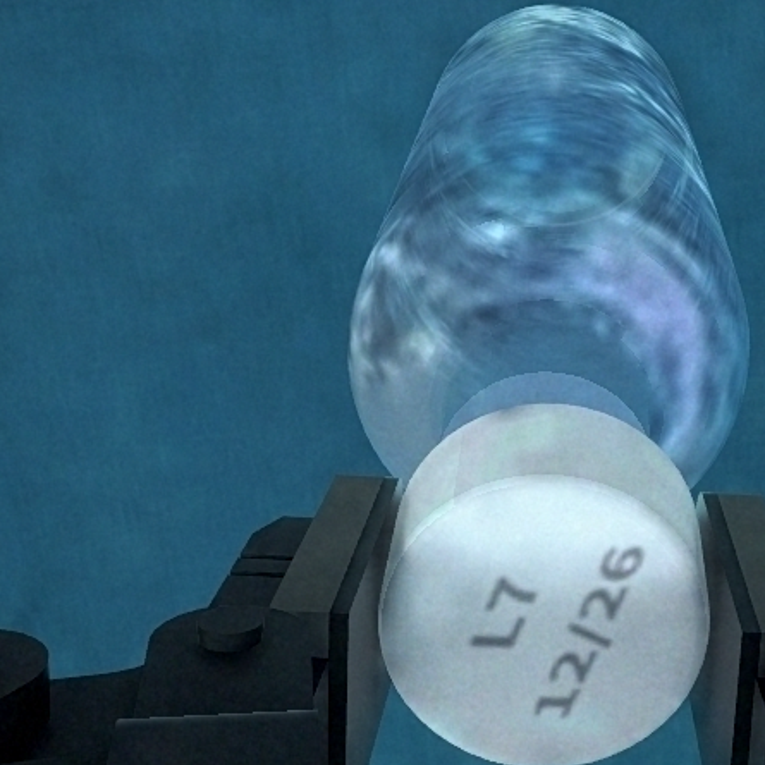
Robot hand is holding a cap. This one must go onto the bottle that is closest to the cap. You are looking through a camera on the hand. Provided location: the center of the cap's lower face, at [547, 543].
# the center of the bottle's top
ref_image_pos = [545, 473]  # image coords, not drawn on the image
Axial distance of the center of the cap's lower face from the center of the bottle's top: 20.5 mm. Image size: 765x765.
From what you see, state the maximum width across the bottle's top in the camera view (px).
219 px
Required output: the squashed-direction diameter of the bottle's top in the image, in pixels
194 px
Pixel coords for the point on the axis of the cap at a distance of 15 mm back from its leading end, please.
[545, 616]
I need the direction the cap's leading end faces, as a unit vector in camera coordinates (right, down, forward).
[-0.02, -0.32, 0.95]
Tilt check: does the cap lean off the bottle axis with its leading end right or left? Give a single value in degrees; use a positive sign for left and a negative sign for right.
0
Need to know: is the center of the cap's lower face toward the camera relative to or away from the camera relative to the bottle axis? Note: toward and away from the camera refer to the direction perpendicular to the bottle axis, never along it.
toward
